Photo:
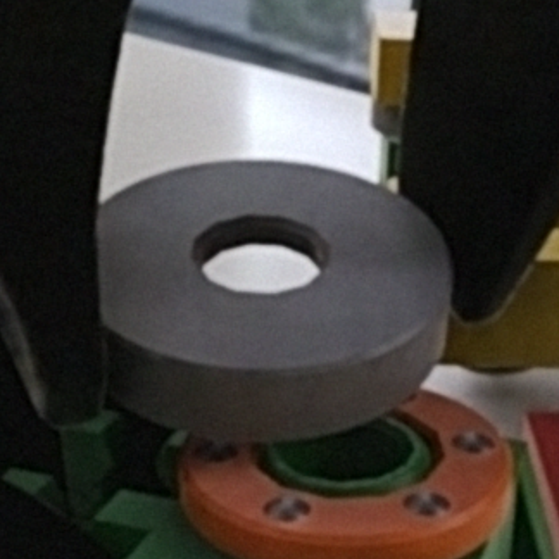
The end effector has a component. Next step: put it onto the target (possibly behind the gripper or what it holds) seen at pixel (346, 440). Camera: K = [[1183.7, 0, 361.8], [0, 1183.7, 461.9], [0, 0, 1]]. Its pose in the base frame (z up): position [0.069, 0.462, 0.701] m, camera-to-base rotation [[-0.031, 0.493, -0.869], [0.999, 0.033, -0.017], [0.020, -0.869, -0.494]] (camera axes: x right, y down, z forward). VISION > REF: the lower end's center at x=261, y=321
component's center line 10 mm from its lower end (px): x=260, y=255

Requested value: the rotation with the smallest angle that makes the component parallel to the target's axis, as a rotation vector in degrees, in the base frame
[2, -13, 0]
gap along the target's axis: 8.7 mm
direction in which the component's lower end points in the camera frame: [-0.06, 0.73, 0.68]

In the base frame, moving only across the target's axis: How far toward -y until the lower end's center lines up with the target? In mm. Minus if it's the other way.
-11.6

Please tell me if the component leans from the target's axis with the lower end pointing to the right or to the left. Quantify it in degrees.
left, 1.4°

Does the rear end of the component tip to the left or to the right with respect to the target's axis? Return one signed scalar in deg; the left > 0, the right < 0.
-1.4

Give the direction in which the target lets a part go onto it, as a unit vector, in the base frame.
[0.00, 0.00, -1.00]
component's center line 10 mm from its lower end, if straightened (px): x=259, y=246

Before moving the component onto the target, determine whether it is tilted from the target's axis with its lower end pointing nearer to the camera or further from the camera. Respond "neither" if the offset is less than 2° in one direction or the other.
further

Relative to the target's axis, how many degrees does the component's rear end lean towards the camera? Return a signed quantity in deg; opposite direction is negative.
13.3
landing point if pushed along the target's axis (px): x=262, y=383

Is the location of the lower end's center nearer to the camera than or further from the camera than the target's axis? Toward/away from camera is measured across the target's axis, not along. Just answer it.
further

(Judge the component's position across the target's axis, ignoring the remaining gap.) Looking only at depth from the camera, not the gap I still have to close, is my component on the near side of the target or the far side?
It's on the far side.
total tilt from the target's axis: 13.4°
